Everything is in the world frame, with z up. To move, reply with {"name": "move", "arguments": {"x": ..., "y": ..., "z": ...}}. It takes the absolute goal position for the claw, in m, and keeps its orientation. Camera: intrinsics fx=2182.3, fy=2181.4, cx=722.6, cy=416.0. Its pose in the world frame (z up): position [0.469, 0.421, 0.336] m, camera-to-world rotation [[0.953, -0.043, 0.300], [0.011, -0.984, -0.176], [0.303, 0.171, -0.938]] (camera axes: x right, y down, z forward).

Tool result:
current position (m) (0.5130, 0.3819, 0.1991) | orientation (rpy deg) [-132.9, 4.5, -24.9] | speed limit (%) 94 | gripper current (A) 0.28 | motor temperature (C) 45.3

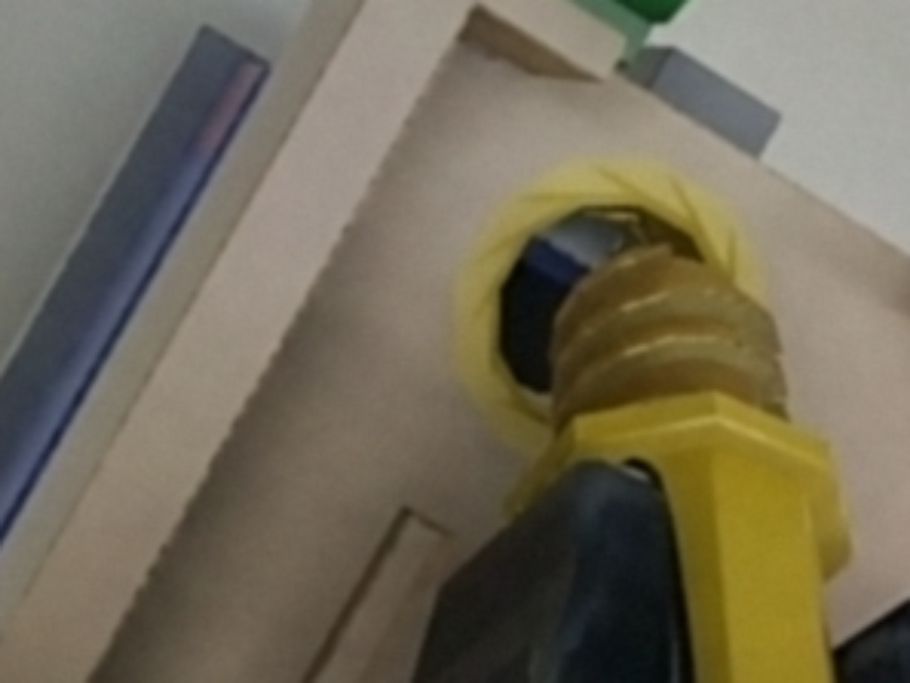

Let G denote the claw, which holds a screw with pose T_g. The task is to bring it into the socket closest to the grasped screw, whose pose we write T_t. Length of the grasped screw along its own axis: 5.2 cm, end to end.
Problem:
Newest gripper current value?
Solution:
0.28 A

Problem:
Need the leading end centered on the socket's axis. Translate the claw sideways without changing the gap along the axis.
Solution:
{"name": "move", "arguments": {"x": 0.5114, "y": 0.3807, "z": 0.1991}}
